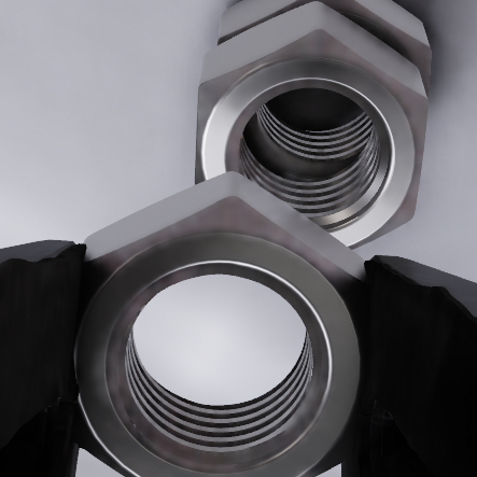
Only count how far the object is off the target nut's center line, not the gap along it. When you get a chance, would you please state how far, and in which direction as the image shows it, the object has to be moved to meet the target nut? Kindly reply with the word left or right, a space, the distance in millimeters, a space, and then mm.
right 8.0 mm
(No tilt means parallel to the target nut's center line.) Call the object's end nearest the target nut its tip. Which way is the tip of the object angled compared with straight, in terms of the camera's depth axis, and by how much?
Away from the camera, 12°
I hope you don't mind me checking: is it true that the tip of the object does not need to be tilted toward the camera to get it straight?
No
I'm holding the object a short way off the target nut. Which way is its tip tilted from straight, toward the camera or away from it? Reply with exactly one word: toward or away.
away
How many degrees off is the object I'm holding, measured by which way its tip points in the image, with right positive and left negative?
-2°
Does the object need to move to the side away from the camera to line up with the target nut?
No
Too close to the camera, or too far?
Too far.
